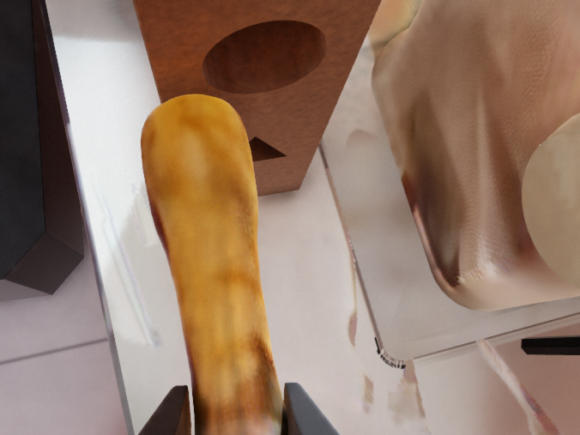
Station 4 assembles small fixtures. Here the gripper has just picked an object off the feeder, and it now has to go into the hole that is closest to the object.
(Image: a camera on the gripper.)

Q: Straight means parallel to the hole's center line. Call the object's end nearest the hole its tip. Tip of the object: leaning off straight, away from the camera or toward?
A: Away
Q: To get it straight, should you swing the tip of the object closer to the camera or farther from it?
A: closer
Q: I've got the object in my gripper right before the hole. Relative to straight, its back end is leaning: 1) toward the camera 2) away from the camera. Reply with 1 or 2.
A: 1
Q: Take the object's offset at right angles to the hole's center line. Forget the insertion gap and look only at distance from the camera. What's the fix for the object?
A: Move it toward the camera.
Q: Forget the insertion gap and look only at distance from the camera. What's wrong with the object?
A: Too far from the camera.
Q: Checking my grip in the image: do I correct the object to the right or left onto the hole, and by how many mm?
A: Right, 20.1 mm
